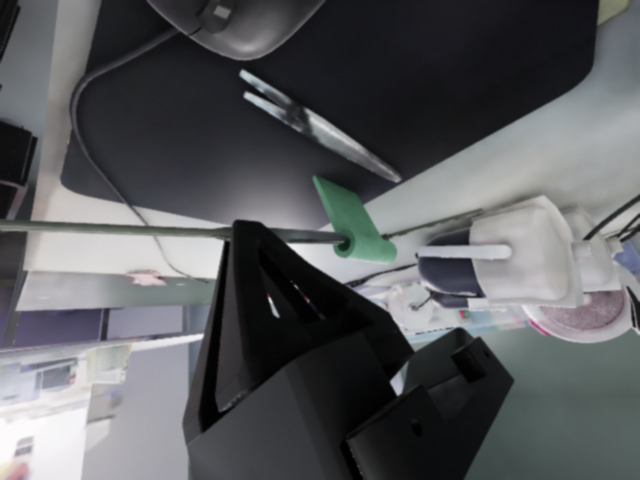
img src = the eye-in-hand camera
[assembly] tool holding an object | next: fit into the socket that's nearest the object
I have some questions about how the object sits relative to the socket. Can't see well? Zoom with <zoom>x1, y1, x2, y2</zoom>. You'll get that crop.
<zoom>300, 190, 400, 290</zoom>
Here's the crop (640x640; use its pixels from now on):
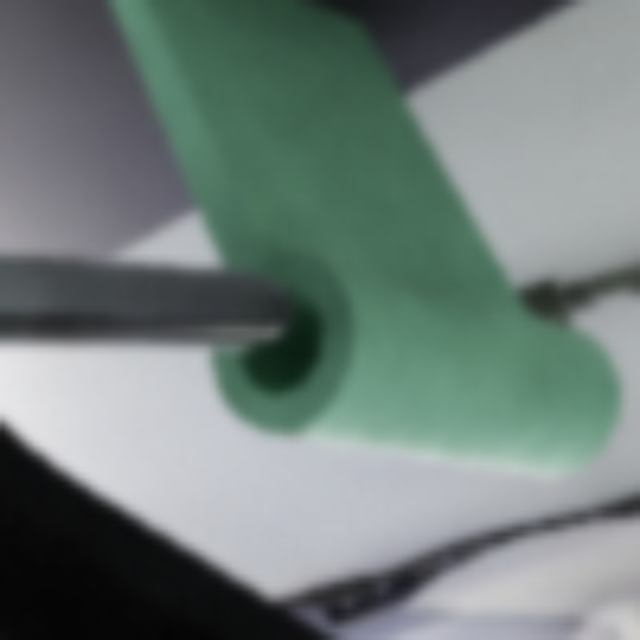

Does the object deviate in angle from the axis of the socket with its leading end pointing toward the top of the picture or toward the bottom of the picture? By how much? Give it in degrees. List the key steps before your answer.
Leading end at (273, 310)
30 mm back along its center line: (76, 302)
If it were straight, that would be at (77, 264)
The difference has a component of 37.6 px toward the bottom of the picture
At about 10.47 px/mm, that's 37.6 / 10.47 = 3.6 mm
Its rear end leans asin(3.6 / 30) = 7° that way, so its leading end points toward the top of the picture
Answer: 7° up

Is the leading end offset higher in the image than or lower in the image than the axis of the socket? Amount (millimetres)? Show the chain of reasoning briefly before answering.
Leading end at (273, 310), socket at (280, 341)
Gap along the axis ≈ 1.9 mm
Pushed straight in, it lands at (284, 313)
Its miss has a component of 29.0 px toward the top of the picture
Scale that way ≈ 9.17 px/mm
Offset = 29.0 / 9.17 = 3.2 mm
Answer: 3.2 mm higher

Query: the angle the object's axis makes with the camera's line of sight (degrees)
39

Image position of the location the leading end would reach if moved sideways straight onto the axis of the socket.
(269, 339)

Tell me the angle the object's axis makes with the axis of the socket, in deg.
7
